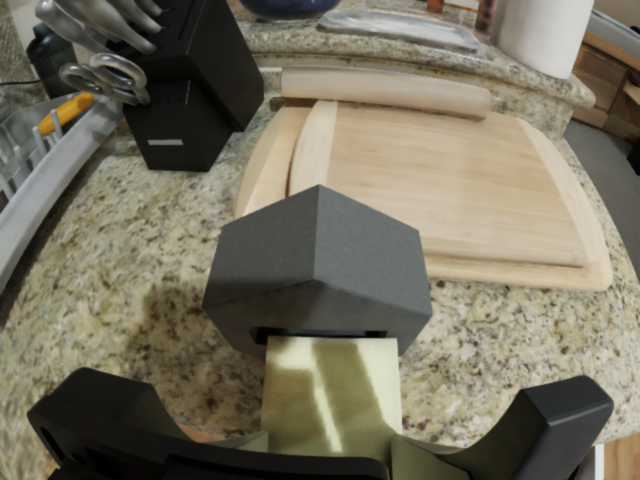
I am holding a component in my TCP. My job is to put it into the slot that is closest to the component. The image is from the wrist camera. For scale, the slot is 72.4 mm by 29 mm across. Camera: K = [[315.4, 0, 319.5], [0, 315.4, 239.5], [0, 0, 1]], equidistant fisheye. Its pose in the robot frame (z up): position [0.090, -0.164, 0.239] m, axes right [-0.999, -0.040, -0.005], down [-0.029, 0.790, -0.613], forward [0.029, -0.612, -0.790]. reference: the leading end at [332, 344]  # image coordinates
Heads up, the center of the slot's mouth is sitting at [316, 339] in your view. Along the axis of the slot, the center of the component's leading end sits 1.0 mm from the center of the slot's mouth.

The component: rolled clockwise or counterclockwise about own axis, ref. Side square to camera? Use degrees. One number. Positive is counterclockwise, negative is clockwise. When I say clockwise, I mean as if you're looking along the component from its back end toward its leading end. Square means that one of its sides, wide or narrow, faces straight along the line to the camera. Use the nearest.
-1
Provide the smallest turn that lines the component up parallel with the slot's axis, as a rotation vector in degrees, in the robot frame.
[0, 0, 0]
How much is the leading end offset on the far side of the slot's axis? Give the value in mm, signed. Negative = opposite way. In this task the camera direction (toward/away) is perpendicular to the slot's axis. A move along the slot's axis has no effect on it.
4.7
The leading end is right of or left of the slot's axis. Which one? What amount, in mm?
Right, 8.6 mm
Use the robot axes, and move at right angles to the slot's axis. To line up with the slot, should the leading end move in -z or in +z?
+z
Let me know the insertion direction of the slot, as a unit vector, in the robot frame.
[0.00, -1.00, 0.00]
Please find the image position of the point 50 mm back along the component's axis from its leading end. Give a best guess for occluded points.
[330, 435]
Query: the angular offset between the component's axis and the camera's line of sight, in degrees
72 deg
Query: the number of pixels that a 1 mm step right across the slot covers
1.9
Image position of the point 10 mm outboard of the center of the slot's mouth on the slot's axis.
[315, 356]
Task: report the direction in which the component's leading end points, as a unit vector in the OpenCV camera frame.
[0.04, -0.79, 0.61]
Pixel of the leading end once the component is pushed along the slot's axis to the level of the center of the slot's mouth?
[332, 342]
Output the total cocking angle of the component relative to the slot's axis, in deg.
1 deg
